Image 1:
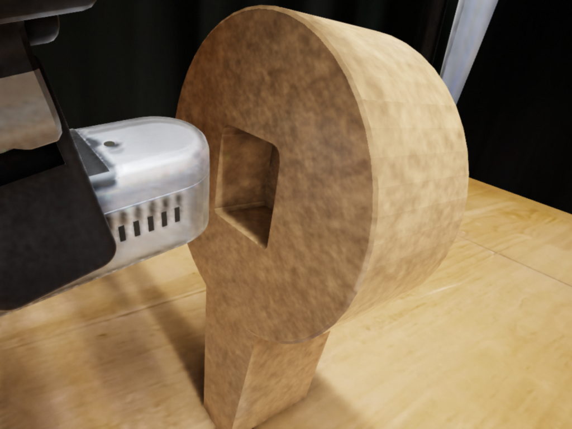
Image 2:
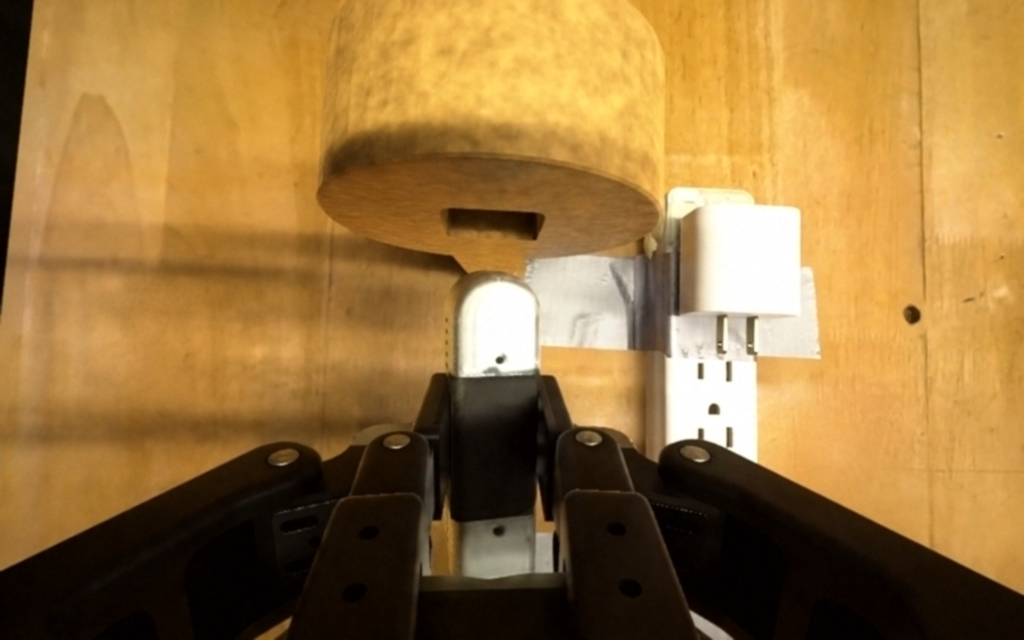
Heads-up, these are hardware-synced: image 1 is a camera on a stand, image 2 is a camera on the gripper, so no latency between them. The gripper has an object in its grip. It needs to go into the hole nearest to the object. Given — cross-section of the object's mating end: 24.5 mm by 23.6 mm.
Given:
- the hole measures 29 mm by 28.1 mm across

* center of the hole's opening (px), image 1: (243, 184)
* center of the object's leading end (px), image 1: (202, 169)
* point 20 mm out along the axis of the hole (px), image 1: (178, 191)
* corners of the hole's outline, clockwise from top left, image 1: (222, 121), (282, 148), (266, 251), (213, 211)
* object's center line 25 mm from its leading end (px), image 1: (103, 197)
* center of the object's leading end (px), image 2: (491, 270)
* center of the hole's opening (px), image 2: (492, 226)
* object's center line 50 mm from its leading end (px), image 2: (489, 449)
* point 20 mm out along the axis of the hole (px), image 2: (489, 296)
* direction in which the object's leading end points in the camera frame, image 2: [0.01, -0.99, -0.11]
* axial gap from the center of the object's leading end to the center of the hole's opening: 14 mm
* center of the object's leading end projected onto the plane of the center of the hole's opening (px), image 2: (493, 220)
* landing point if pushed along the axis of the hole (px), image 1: (246, 166)
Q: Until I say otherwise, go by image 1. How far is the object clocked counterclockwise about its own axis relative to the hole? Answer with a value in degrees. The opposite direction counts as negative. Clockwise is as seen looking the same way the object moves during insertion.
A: -10
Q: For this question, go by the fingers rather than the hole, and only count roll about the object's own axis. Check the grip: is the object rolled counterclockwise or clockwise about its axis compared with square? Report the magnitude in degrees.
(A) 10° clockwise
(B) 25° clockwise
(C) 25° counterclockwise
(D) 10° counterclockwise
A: A
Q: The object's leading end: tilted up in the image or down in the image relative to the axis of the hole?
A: up
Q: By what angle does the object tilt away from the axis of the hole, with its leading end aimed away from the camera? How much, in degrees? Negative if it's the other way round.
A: -2
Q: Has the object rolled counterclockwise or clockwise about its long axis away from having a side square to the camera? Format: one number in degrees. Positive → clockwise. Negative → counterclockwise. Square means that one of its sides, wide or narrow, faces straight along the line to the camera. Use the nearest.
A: 36
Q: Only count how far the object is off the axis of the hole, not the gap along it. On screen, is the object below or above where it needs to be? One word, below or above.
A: above
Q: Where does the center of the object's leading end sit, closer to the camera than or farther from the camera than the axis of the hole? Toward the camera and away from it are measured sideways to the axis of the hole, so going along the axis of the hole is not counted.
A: closer
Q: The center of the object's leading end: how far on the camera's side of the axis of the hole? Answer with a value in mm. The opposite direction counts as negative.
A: 2
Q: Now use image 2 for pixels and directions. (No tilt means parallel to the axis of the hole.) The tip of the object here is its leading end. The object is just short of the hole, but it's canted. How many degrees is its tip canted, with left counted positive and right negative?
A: +2°
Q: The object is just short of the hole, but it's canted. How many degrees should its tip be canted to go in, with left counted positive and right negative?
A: -2°
